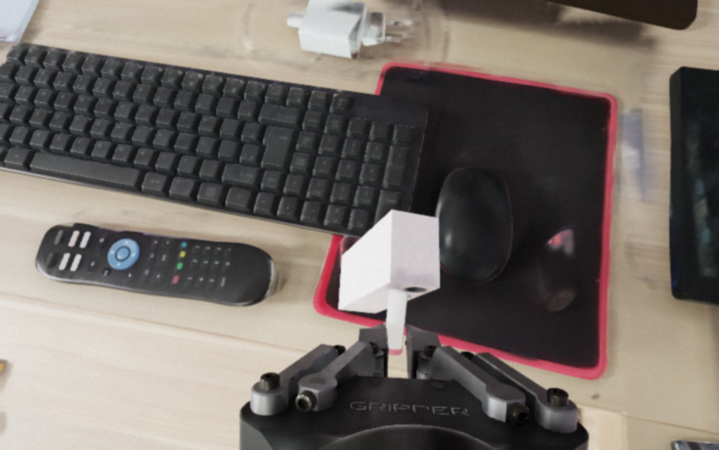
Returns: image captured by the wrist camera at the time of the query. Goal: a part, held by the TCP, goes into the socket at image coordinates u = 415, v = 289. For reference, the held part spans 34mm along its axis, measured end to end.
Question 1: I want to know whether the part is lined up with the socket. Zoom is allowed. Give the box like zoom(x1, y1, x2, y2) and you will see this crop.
zoom(350, 250, 470, 370)
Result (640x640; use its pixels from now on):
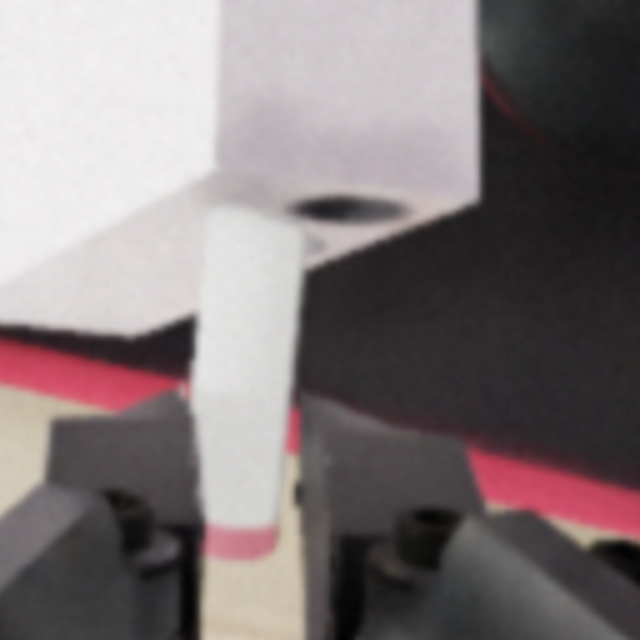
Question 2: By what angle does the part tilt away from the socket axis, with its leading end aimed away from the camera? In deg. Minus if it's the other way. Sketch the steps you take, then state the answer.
If it were straight, the part would be seen about 77° from end-on
It's seen about 92° from end-on
Its rear end leans 92 - 77 = 15° away from the camera, so its leading end points toward the camera
Final answer: -15
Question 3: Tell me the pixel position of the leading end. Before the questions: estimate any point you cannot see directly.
(259, 210)
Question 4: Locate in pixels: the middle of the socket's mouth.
(348, 210)
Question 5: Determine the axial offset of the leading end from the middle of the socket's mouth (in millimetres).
1.9
